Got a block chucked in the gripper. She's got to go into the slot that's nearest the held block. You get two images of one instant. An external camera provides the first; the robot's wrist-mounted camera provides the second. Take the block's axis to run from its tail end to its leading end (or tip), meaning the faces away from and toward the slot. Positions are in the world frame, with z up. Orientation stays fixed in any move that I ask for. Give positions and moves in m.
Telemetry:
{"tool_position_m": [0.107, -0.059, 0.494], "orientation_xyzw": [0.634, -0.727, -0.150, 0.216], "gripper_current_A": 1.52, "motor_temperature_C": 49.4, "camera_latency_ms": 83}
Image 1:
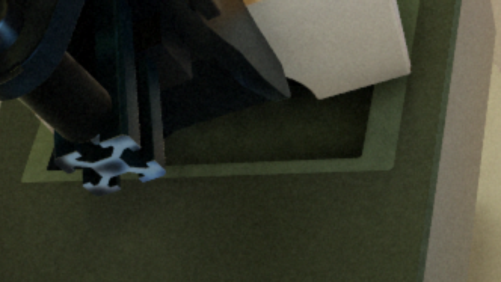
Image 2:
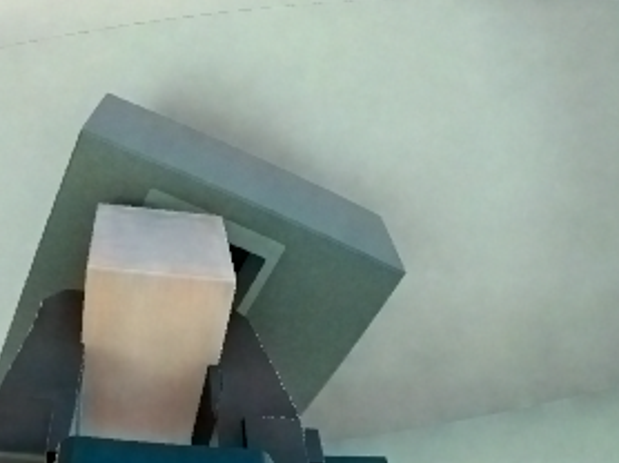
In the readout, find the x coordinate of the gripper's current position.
0.107 m
